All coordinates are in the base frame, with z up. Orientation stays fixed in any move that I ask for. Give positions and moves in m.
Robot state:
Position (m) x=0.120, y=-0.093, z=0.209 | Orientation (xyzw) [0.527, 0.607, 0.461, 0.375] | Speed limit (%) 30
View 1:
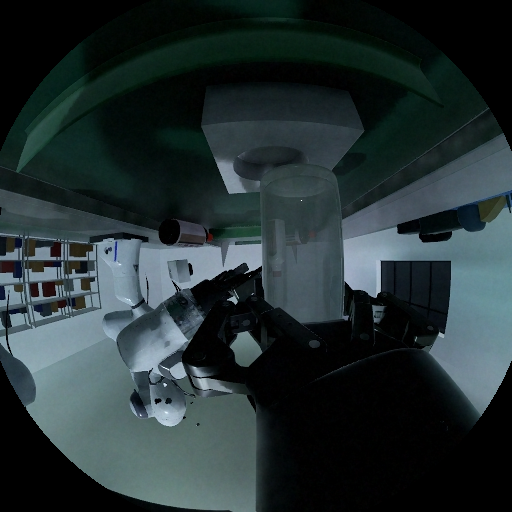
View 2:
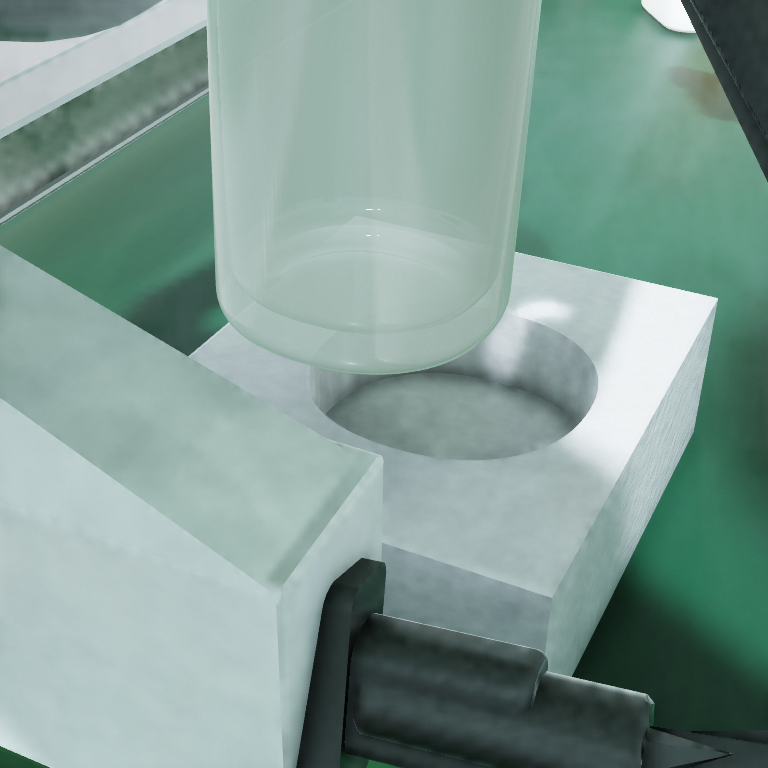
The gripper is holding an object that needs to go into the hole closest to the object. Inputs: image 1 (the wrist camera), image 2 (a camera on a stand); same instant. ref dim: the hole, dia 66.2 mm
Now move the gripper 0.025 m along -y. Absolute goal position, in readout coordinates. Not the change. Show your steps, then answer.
Now at x=0.120, y=-0.093, z=0.209
Move by x=0.000, y=-0.025, z=0.000
x: 0.120 + 0.000 = 0.120
y: -0.093 - 0.025 = -0.118
z: 0.209 + 0.000 = 0.209
=> x=0.120, y=-0.118, z=0.209
